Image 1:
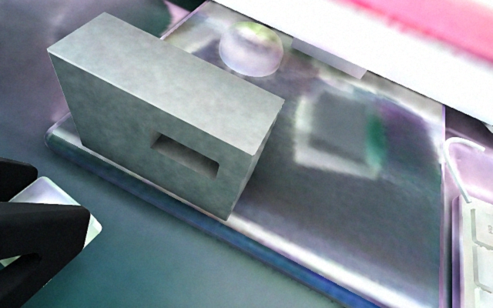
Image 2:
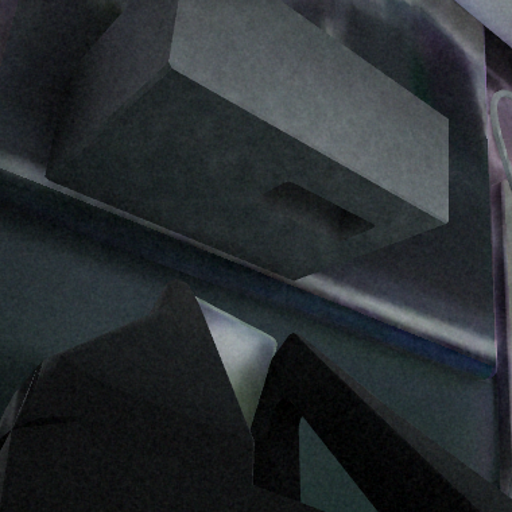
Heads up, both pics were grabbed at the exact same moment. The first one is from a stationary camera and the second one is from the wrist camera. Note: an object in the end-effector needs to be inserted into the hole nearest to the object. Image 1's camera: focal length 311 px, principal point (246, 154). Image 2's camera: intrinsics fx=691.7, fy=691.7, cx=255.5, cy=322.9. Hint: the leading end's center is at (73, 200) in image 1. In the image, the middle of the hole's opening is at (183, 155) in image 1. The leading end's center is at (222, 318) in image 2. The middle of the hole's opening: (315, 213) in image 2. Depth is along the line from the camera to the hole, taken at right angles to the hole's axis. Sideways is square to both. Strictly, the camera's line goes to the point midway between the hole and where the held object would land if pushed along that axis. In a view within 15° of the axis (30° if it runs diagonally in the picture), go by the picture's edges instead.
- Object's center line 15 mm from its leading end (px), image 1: (30, 237)
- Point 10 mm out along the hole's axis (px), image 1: (167, 175)
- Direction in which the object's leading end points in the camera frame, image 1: [0.58, -0.66, 0.49]
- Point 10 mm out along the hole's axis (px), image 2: (313, 252)
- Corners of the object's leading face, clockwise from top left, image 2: (163, 296), (181, 287), (280, 339), (258, 345)
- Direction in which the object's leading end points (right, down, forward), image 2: [0.29, -0.89, 0.35]
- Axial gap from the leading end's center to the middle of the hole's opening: 31.5 mm
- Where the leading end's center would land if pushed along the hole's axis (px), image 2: (237, 184)
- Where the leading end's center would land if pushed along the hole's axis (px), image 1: (134, 135)
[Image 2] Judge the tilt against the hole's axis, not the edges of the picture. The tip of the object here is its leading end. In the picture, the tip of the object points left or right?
right
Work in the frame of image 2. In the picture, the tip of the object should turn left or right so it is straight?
left
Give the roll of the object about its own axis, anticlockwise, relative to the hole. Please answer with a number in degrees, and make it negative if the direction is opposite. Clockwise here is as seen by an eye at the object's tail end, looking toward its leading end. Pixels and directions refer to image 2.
6
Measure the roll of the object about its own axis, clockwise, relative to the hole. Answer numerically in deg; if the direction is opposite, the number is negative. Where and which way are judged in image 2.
-6
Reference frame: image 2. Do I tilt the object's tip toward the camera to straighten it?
Yes.
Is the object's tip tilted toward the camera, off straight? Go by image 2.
No.
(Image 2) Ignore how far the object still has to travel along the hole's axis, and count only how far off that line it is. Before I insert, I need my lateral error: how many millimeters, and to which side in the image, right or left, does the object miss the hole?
18.4 mm, left
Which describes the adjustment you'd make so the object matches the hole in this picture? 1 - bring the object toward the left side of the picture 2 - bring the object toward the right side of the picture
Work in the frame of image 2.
2
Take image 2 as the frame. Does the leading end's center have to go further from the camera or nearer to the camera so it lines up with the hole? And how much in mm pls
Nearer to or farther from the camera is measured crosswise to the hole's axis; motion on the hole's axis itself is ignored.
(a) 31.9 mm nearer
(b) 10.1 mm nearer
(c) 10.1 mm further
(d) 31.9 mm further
c
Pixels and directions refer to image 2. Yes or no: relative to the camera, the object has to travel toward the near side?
No
